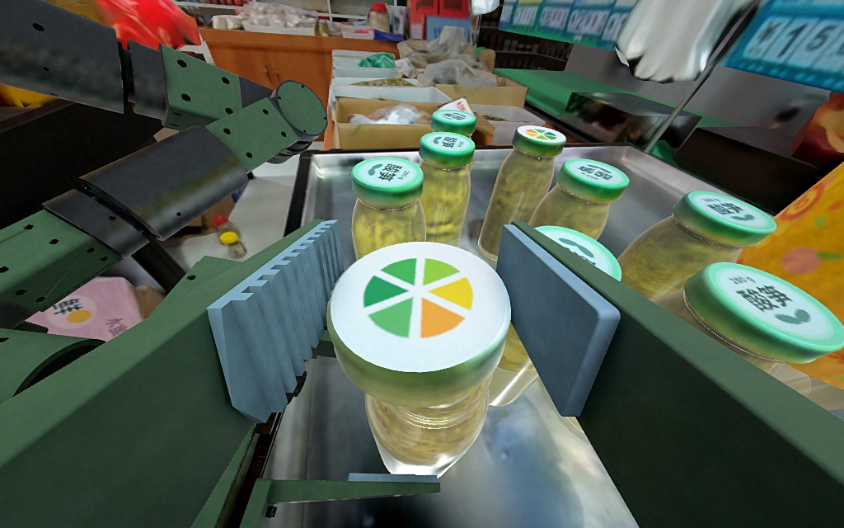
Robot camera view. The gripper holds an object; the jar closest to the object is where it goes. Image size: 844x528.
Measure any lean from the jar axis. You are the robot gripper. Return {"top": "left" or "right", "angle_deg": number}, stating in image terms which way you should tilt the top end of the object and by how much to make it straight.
{"top": "right", "angle_deg": 5}
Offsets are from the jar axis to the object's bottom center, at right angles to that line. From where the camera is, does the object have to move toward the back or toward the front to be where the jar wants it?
back
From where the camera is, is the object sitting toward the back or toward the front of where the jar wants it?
front
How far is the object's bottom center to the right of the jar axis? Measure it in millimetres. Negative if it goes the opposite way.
-6.8
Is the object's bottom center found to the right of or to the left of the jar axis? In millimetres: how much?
Left, 6.8 mm
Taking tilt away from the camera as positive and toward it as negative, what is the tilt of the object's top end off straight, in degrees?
+5°
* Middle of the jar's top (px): [435, 344]
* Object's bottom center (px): [419, 319]
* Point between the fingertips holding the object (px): [418, 257]
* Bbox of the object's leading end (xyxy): [334, 266, 505, 408]
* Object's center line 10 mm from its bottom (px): [418, 297]
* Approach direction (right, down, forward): [-0.06, 0.70, 0.71]
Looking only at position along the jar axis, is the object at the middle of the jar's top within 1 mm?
No
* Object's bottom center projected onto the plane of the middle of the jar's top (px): [416, 347]
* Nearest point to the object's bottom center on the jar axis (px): [441, 316]
